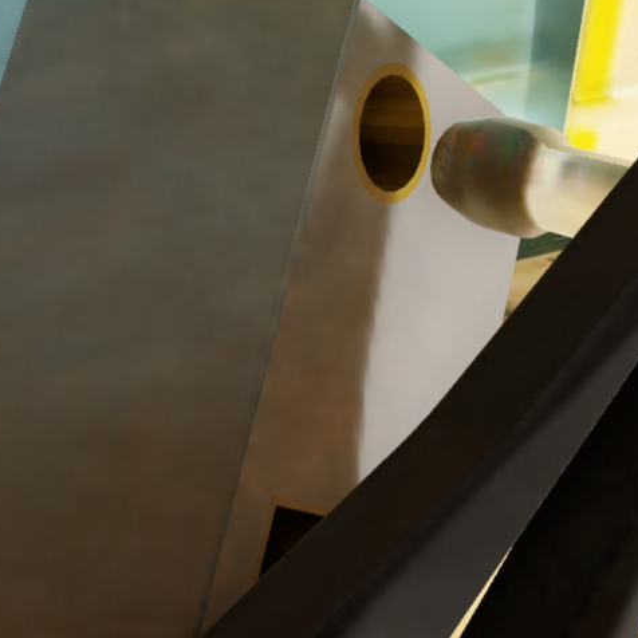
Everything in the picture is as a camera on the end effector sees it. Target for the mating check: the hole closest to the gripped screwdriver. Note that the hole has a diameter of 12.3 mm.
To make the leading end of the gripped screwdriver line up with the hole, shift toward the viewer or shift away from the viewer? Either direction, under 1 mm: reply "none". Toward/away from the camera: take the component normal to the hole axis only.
none

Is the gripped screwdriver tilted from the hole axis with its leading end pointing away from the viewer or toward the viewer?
Away

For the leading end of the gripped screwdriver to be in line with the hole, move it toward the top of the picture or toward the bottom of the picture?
Up

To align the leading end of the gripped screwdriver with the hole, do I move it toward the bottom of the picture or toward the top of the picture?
Up

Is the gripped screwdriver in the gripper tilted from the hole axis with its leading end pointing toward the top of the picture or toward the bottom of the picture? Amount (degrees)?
7.7° up

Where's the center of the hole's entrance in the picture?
(393, 133)

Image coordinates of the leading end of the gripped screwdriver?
(463, 163)

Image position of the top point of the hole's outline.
(395, 74)

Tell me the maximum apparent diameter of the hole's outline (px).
117

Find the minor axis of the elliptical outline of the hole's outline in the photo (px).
66

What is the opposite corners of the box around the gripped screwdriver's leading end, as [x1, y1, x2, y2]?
[427, 116, 497, 209]

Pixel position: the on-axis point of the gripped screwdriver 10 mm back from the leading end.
(532, 181)

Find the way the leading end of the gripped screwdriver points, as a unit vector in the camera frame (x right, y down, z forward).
[-0.72, -0.21, 0.66]

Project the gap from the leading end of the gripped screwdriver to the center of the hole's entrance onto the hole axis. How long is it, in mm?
8.9 mm

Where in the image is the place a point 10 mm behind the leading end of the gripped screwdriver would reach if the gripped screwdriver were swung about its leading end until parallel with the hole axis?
(550, 168)

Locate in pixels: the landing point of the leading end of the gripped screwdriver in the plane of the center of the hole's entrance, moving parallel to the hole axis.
(390, 159)
